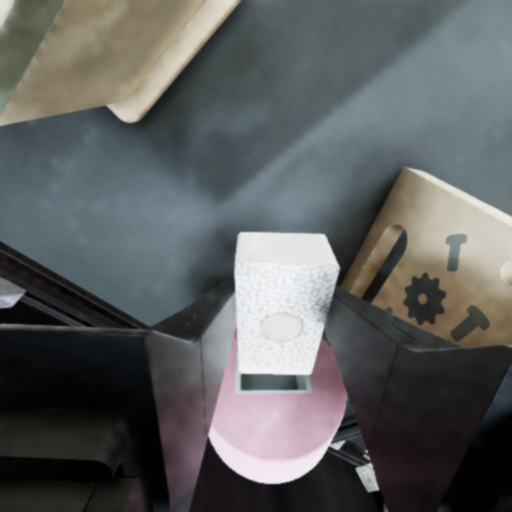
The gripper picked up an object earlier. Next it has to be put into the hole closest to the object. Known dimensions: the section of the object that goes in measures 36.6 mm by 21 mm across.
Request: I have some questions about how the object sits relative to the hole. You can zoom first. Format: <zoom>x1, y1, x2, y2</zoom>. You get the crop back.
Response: <zoom>150, 220, 360, 430</zoom>
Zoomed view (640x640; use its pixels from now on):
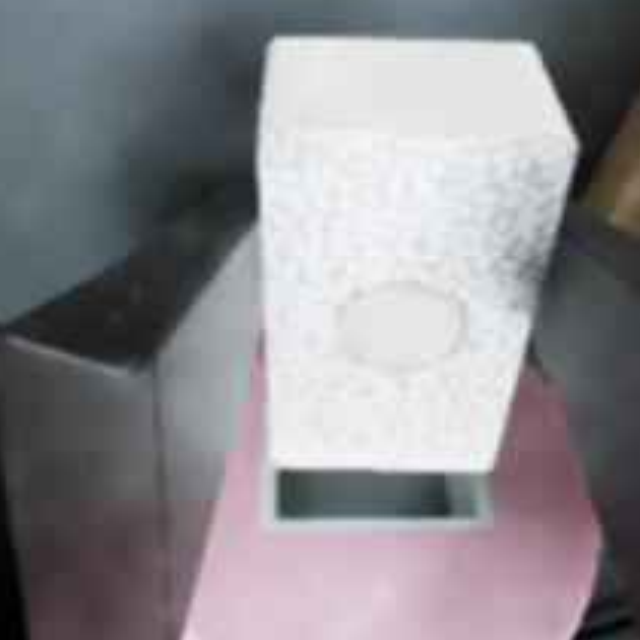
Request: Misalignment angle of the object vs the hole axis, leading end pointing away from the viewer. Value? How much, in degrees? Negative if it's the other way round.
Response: 0
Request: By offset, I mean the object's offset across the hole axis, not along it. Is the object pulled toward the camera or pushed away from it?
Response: pulled
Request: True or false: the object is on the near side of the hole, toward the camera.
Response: True
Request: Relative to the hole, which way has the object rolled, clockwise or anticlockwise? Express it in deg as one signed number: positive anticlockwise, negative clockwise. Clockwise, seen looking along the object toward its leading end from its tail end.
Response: -2
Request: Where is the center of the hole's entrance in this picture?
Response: (371, 461)
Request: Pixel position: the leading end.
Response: (377, 413)
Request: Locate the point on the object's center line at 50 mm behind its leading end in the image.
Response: (400, 201)
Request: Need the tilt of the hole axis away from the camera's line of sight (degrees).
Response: 30°
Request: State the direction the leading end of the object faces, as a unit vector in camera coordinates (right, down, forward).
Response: [-0.02, 0.81, 0.58]
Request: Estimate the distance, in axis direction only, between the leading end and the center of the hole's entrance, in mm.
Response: 19.6 mm
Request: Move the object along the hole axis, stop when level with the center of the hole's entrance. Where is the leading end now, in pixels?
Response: (370, 472)
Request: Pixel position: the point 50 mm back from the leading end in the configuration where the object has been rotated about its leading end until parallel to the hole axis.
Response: (401, 202)
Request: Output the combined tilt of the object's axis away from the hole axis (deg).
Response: 0°
